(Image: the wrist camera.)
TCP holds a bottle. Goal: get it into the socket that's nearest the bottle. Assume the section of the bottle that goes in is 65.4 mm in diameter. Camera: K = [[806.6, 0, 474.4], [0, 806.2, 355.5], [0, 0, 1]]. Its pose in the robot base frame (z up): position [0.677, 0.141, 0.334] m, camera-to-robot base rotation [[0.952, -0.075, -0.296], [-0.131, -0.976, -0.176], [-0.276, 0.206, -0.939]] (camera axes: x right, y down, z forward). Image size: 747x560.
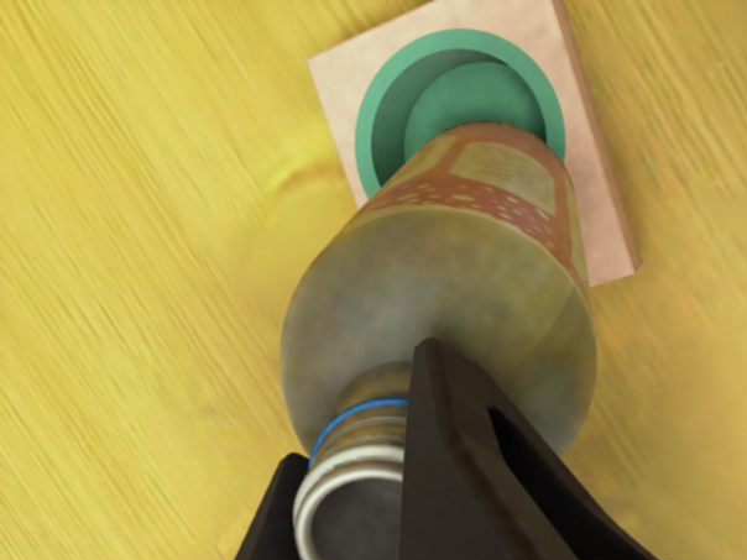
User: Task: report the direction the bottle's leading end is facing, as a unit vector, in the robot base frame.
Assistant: [-0.16, 0.21, -0.96]
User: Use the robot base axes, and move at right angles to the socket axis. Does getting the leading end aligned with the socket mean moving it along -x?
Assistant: yes
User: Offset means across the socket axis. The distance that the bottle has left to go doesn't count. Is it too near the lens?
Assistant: Yes
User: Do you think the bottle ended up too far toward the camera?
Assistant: Yes
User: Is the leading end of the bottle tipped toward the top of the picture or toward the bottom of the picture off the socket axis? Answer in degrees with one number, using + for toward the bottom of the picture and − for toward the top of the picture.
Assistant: -11
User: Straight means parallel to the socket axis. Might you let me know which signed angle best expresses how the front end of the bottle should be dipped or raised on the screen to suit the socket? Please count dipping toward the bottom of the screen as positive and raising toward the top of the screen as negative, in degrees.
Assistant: +11°
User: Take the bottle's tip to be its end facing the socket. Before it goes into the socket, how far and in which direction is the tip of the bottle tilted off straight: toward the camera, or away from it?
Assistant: 11° away from the camera
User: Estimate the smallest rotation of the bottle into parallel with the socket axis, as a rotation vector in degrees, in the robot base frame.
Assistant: [-12, -9, 0]
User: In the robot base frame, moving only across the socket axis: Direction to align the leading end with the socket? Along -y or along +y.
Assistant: +y
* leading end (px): x=485, y=213
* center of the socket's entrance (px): x=456, y=145
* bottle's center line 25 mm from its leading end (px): x=480, y=231
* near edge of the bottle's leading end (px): x=577, y=210
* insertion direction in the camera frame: [0.28, -0.21, 0.94]
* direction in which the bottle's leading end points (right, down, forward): [0.09, -0.39, 0.91]
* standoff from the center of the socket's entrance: 1.09 cm
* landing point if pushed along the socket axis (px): x=493, y=212
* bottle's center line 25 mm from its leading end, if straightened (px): x=466, y=217
